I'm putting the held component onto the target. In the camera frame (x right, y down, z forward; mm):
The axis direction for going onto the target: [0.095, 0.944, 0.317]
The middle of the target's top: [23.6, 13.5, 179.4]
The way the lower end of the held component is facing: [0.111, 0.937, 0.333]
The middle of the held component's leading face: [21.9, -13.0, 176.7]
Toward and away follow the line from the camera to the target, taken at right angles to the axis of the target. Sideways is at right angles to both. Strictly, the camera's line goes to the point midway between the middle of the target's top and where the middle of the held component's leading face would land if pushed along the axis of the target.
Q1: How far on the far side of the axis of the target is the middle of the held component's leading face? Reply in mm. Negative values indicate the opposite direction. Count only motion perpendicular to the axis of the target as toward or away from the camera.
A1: +5.9
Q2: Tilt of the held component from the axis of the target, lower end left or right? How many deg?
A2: Right, 1°
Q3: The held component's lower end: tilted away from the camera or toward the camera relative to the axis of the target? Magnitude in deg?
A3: Away, 1°
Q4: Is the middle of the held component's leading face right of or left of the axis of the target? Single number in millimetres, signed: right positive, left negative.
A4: +0.2
